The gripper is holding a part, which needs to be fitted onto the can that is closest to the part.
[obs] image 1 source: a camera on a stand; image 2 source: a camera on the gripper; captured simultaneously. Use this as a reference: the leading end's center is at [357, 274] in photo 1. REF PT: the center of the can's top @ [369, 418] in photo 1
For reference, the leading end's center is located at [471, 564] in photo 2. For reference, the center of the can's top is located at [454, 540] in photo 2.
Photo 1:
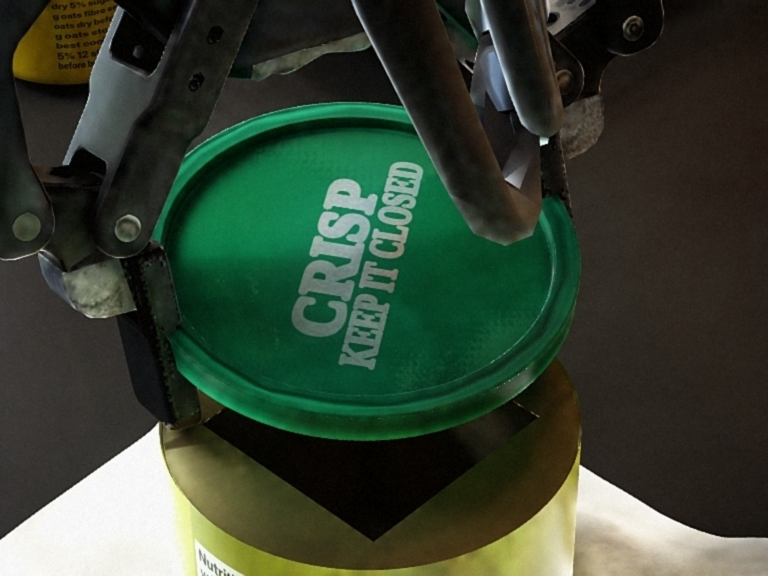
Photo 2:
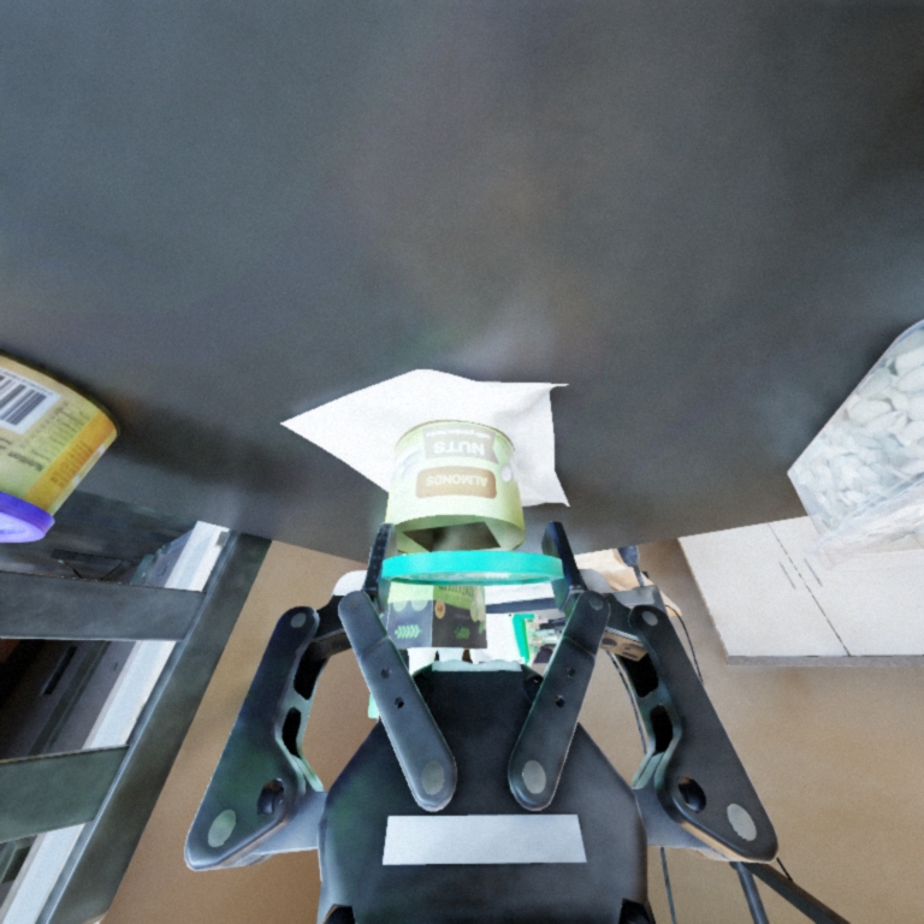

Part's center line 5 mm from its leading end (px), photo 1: [358, 256]
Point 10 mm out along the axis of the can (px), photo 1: [369, 380]
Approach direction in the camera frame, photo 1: [0.01, 0.78, 0.63]
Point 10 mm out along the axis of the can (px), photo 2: [454, 557]
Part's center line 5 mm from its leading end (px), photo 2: [471, 575]
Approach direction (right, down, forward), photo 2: [-0.01, -0.84, 0.55]
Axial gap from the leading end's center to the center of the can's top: 19 mm
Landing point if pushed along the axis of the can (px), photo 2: [470, 528]
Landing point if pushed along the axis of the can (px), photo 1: [358, 347]

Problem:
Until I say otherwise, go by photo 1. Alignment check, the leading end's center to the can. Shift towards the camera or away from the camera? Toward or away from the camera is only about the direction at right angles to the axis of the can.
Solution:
Towards

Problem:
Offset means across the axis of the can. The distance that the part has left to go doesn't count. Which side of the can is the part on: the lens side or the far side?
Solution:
the far side

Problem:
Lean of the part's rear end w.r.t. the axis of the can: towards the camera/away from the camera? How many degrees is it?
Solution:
Towards, 6.6 deg

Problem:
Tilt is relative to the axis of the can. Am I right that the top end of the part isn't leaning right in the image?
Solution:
No

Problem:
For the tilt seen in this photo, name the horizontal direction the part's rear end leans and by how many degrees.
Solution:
Right, 2.9°

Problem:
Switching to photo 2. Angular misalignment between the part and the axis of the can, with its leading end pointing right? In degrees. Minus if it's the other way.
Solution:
0.6

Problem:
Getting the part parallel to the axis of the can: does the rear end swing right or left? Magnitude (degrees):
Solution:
Right, 0.6 deg

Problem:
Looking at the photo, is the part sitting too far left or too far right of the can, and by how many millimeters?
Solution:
Too far right, 9 mm

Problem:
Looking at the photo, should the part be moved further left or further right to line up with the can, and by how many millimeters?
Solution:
Further left, 9 mm
